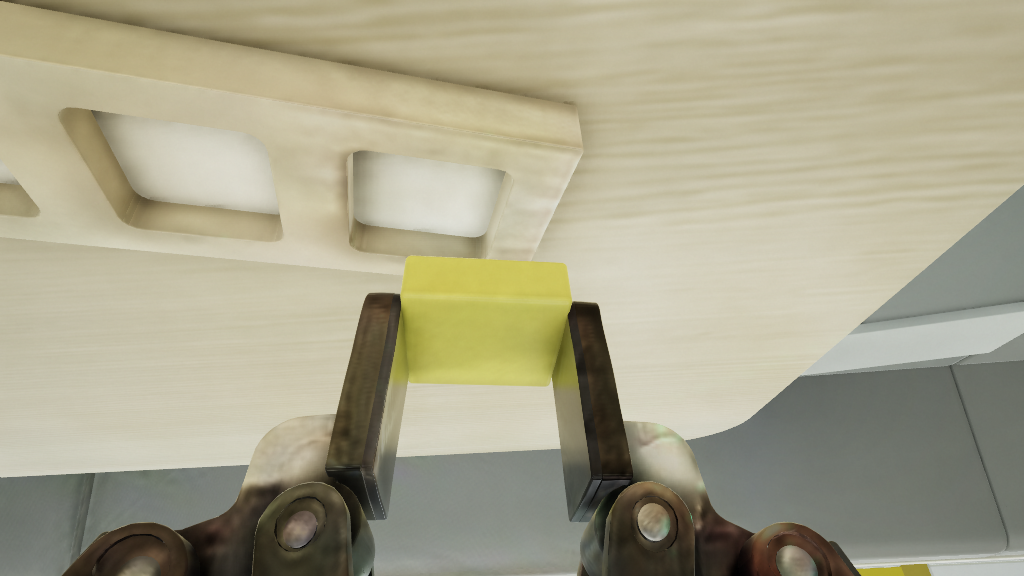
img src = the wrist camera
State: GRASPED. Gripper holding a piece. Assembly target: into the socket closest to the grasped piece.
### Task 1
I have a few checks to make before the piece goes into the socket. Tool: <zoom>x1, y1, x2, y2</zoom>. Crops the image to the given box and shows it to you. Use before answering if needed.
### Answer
<zoom>230, 0, 670, 440</zoom>
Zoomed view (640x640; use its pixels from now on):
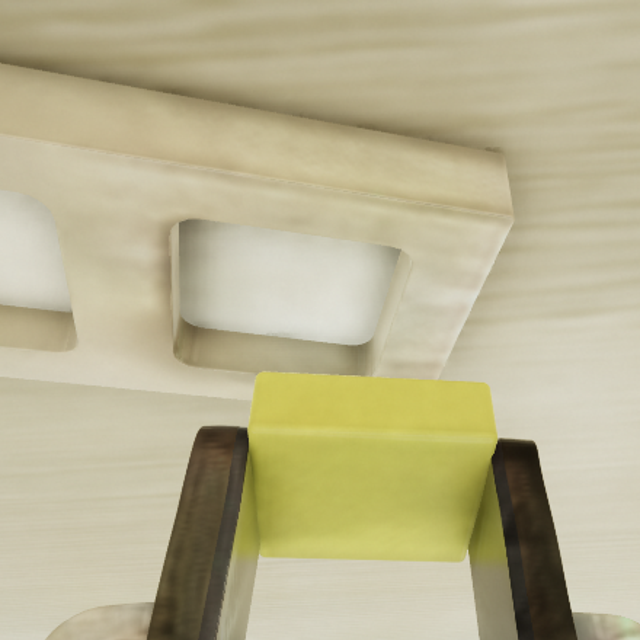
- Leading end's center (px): (368, 445)
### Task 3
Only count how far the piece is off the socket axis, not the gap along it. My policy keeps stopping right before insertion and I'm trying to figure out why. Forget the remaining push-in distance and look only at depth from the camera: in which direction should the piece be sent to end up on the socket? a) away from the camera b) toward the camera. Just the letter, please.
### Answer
b
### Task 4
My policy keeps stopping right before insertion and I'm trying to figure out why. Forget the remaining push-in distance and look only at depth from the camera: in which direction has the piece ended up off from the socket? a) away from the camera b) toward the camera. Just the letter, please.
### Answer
a
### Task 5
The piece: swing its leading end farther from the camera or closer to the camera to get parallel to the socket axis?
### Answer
Closer
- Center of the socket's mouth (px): (285, 313)
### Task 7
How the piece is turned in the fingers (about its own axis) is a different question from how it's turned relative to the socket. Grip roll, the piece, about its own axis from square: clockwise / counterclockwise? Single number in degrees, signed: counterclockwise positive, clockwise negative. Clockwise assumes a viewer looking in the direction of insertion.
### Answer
-1
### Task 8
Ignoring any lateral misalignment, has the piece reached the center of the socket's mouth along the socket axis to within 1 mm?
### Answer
No
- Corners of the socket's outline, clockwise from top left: (168, 213), (418, 251), (370, 386), (173, 366)
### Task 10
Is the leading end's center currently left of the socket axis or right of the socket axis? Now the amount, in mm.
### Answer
13 mm right
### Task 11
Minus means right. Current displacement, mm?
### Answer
-13 mm
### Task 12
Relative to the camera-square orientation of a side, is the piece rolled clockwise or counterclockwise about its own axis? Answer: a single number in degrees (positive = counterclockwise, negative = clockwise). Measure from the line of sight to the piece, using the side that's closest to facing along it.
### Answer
-3
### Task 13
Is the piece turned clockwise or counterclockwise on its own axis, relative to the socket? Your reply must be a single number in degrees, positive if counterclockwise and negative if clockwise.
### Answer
8
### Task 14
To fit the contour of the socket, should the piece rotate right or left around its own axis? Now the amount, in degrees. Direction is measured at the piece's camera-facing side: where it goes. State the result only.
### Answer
8° right
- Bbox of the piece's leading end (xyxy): [255, 367, 491, 508]
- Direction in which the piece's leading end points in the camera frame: [-0.03, -0.73, 0.69]
